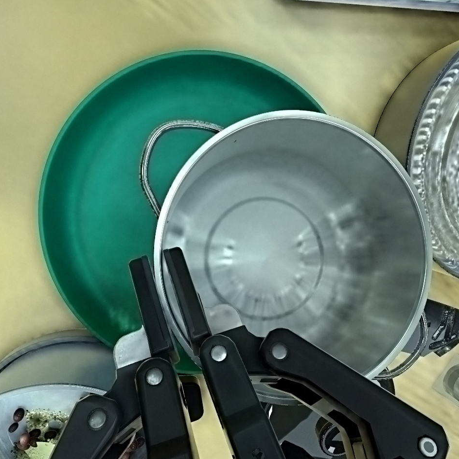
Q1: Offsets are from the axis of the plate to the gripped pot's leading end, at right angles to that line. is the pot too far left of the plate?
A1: no
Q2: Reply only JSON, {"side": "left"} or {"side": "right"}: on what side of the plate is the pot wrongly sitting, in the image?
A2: {"side": "right"}
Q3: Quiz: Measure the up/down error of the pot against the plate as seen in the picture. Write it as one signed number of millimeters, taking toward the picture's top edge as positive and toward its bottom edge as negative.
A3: -15.4 mm
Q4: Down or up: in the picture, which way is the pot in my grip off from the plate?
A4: down
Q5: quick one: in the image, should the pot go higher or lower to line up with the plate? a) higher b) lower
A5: a
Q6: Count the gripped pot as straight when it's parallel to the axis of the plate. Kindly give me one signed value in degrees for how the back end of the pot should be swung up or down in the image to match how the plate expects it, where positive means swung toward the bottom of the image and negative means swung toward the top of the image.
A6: +13°
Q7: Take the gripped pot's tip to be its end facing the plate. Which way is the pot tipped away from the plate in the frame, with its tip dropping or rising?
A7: dropping
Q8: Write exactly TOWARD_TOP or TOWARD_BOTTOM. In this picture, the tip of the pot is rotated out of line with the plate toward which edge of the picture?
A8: TOWARD_BOTTOM
